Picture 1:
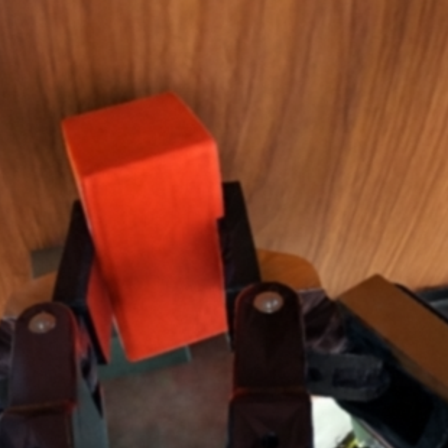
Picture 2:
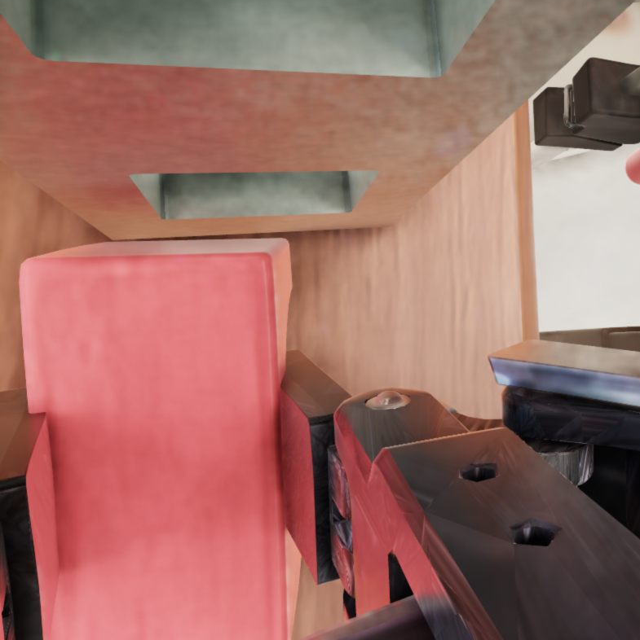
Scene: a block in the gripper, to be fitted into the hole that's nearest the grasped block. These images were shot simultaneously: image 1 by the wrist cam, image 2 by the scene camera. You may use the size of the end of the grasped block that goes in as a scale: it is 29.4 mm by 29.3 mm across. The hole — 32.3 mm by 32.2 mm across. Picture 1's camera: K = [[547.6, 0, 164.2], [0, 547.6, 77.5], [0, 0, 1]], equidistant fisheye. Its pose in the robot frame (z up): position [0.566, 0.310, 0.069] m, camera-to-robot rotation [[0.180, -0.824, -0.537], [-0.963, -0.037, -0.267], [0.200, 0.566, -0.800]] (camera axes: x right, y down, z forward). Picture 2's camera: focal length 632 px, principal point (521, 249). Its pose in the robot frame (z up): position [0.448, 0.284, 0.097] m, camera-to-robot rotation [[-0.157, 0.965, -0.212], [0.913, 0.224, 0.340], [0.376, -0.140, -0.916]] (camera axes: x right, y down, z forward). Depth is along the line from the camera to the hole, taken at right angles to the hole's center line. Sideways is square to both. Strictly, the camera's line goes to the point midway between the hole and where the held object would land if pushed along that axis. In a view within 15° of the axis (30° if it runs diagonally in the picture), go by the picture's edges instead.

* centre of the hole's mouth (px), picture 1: (126, 325)
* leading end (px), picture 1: (165, 312)
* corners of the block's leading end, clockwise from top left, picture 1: (103, 293), (196, 265), (234, 330), (129, 365)
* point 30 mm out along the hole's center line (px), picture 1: (107, 271)
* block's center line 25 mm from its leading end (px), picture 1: (153, 247)
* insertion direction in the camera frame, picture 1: [0.10, 0.80, 0.59]
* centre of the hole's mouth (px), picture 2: (262, 197)
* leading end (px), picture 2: (177, 244)
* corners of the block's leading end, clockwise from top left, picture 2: (11, 257), (102, 240), (291, 236), (271, 249)
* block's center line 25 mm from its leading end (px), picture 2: (187, 408)
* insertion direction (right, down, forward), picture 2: [-0.11, -0.99, 0.11]
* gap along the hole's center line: 7.4 mm
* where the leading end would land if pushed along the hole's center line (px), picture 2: (175, 196)
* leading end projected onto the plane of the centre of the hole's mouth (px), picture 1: (168, 324)
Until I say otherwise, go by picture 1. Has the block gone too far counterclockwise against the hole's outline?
Yes
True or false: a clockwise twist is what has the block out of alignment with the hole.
False
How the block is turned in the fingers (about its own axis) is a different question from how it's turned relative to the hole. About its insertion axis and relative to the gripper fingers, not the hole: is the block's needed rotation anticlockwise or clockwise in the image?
clockwise
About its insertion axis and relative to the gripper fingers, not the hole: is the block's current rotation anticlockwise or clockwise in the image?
anticlockwise
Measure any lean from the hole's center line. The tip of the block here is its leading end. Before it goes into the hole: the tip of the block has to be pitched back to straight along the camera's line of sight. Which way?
Away from the lens
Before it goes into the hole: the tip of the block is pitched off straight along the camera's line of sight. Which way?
Toward the lens
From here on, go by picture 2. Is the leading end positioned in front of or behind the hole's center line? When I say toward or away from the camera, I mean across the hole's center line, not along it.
in front
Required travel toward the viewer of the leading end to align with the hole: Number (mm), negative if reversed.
-1.9
